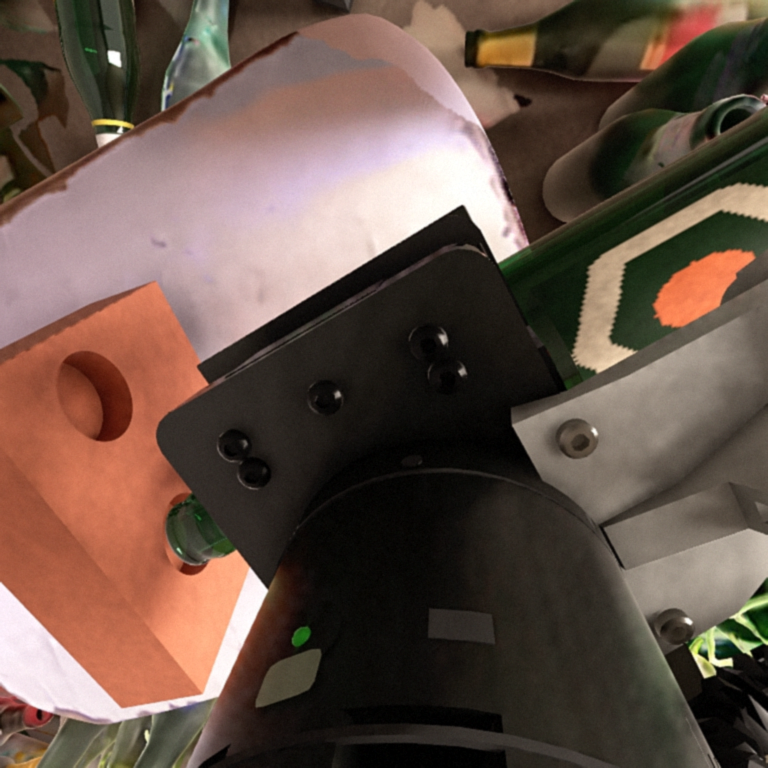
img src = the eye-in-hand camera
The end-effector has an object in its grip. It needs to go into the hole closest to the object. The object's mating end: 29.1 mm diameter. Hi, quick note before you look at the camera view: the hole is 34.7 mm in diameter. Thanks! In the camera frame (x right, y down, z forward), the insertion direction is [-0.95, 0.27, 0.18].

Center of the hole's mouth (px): (190, 532)
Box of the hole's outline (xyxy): [162, 492, 213, 575]
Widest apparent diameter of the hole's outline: 83 px
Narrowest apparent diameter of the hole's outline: 51 px
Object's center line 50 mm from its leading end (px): (290, 479)
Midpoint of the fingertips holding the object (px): (443, 389)
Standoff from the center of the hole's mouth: 5.5 mm
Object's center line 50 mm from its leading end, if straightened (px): (299, 508)
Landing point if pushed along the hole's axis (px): (175, 538)
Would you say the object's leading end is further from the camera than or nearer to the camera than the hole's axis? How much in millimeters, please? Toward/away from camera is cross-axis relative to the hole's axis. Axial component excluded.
Nearer, 10.0 mm
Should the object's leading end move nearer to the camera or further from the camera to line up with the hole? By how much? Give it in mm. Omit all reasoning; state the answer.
Further, 10.0 mm
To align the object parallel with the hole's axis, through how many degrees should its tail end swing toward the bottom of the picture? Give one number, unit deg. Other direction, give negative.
13
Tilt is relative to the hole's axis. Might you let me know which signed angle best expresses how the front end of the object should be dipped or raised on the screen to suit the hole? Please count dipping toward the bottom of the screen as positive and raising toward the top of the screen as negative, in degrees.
-13°
